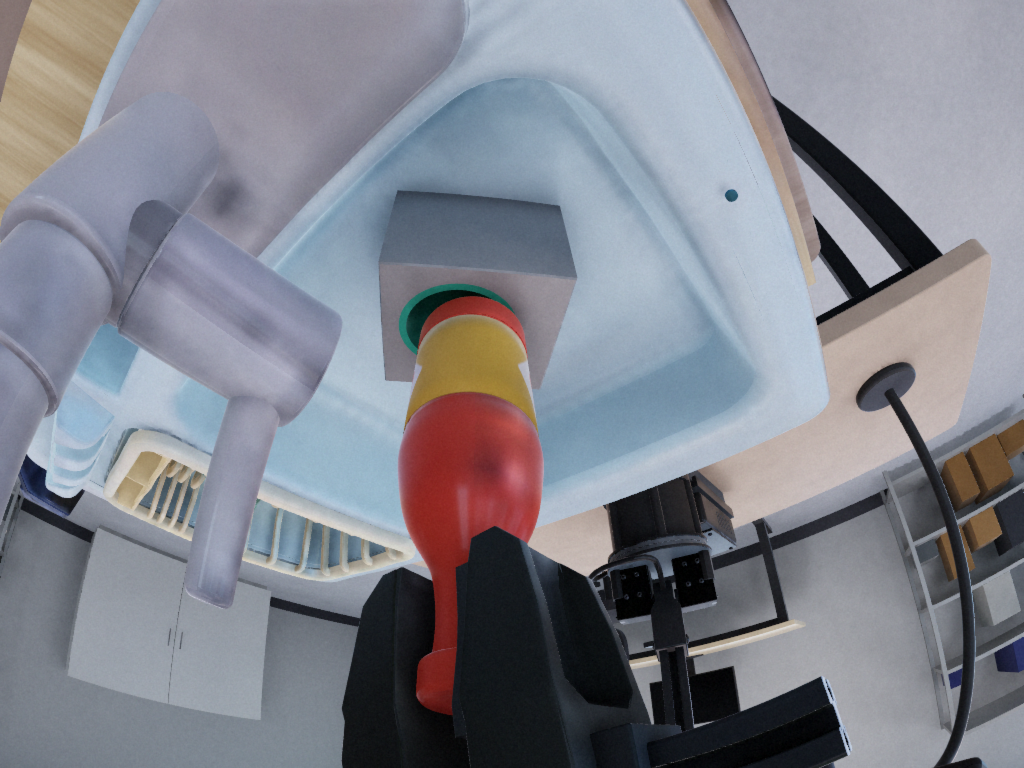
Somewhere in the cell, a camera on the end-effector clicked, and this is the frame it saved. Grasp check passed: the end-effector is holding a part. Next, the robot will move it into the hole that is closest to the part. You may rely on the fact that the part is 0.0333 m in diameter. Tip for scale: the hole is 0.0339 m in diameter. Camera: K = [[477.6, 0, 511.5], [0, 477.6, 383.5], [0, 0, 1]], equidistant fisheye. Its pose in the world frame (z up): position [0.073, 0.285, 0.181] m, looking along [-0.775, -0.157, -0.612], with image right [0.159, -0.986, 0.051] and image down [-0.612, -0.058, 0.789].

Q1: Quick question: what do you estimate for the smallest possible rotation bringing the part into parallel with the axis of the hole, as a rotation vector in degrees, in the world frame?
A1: [2, -15, 0]

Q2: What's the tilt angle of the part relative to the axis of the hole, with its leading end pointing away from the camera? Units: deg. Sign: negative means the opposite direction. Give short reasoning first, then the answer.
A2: If it were straight, the part would be seen about 47° from end-on
It's seen about 31° from end-on
Its tail end leans 47 - 31 = 16° toward the camera, so its leading end points away from the camera
=> +16

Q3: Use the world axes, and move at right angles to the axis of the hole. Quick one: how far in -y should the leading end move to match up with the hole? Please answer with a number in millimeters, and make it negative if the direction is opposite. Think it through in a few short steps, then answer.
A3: Move right ≈ -4.7 mm, along [0.07, -1.00, 0.00]
Move away from the camera ≈ 0.3 mm, along [-1.00, -0.07, 0.00]
y: -4.7 × -1.0 + 0.3 × -0.07 = 4.7 mm
=> -4.7

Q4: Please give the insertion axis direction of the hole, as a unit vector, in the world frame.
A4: [0.00, 0.00, -1.00]

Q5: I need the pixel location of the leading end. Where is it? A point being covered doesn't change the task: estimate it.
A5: (472, 341)

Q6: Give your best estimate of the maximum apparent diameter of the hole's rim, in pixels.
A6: 104

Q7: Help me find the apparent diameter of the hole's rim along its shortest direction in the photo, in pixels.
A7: 73

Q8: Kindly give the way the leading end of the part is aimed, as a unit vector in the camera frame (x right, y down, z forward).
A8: [-0.06, -0.60, 0.80]

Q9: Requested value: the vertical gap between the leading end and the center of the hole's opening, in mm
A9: 5.5

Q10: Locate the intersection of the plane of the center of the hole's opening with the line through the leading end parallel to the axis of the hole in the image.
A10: (472, 328)
